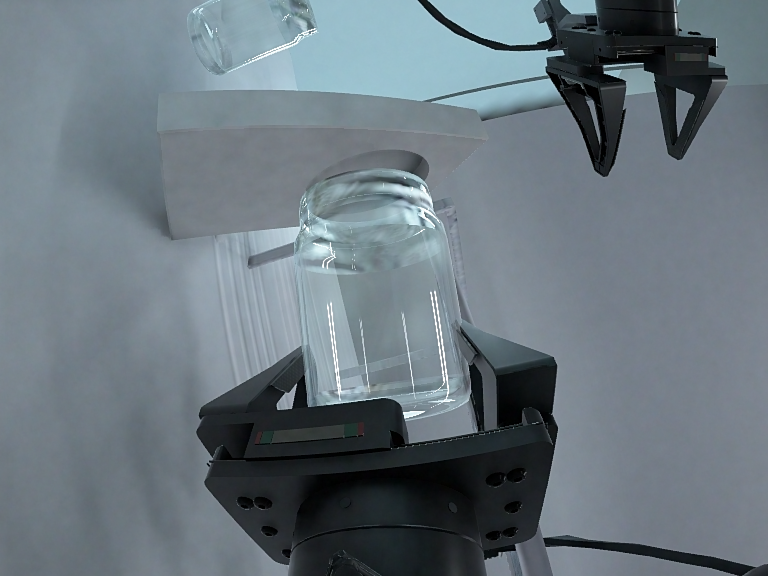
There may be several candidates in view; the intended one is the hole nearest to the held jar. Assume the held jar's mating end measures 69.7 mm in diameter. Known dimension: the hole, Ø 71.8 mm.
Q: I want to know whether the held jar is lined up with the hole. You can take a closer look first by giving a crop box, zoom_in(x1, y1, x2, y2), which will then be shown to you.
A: zoom_in(130, 20, 580, 470)
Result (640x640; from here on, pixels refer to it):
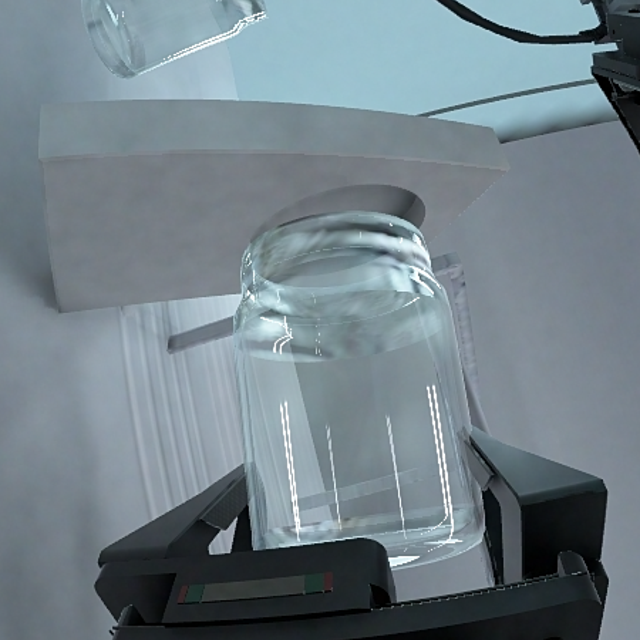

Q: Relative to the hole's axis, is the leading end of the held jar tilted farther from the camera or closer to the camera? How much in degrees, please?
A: 1° farther

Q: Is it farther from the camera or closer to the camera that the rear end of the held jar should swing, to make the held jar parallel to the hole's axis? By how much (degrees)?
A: 1° farther

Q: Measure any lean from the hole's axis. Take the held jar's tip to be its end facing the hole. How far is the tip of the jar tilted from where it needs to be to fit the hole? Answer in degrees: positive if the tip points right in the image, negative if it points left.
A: +7°

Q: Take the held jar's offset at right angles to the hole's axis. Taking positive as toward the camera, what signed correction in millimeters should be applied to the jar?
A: -7.9 mm
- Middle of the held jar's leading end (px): [333, 255]
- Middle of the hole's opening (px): [337, 235]
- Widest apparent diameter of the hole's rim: 183 px
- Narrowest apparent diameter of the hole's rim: 81 px
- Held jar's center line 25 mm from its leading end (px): [341, 318]
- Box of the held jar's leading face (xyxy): [241, 209, 424, 290]

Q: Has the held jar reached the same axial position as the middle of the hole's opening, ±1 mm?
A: No
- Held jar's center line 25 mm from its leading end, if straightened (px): [349, 317]
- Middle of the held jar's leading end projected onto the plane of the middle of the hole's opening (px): [326, 229]
